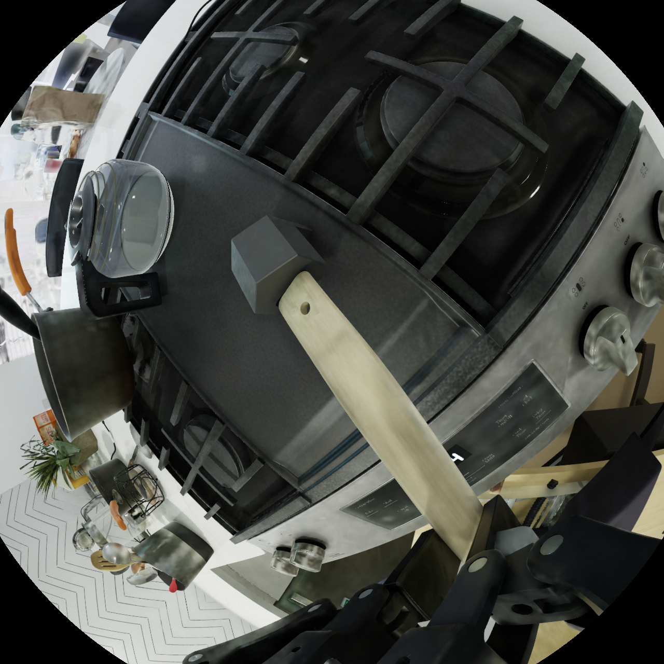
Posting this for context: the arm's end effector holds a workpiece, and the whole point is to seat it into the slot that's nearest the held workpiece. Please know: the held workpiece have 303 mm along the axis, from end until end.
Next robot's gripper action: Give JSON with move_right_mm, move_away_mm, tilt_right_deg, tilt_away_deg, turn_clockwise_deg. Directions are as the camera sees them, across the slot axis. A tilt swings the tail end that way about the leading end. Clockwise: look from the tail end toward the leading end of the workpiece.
{"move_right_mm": -0.3, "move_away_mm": 4.4, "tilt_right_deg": -1, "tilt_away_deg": 7, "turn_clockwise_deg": 0}
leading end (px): (291, 288)
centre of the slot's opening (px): (290, 288)
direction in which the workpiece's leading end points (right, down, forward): [-0.52, -0.71, 0.48]
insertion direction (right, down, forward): [-0.54, -0.76, 0.37]
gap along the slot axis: 3 mm
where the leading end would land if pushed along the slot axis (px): (288, 284)
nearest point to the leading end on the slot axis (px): (293, 292)
